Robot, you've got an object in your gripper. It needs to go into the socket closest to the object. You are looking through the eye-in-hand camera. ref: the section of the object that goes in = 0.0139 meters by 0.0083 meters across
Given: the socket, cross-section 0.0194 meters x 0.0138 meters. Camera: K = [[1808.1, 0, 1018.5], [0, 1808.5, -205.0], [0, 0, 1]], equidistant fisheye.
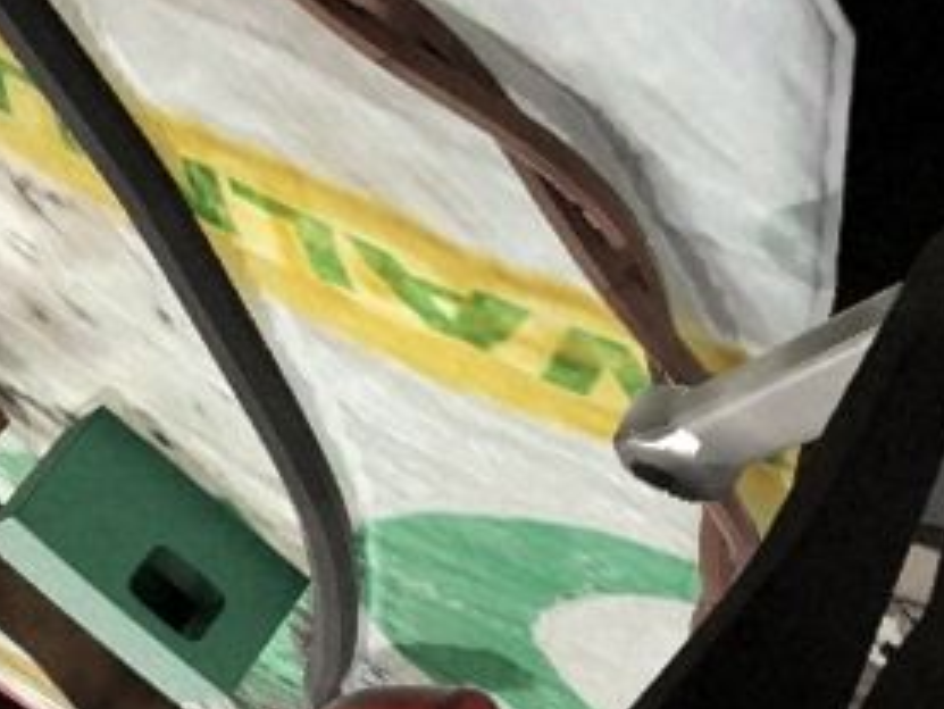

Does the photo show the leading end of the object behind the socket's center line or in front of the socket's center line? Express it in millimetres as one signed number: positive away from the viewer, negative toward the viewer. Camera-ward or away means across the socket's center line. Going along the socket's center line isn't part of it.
-0.5
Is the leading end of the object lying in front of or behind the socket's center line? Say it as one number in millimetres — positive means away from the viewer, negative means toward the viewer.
-0.5
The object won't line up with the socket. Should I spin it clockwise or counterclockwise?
Spin it 6° clockwise.
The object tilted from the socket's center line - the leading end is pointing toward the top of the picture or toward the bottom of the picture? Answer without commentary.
Down
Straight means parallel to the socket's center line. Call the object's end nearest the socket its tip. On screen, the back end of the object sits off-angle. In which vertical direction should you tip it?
Down
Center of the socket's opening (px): x=177, y=593
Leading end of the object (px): x=651, y=458
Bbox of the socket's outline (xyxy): [121, 538, 231, 648]
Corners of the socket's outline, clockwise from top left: x=159, y=538, x=231, y=598, x=195, y=648, x=121, y=588
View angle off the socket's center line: 16°
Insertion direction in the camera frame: [-0.65, 0.44, 0.63]
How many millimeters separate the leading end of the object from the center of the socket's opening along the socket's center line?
Hard to tell at this size: probably 189 to 229 mm. A closer look would settle it.
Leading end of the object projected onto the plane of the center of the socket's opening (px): x=174, y=594
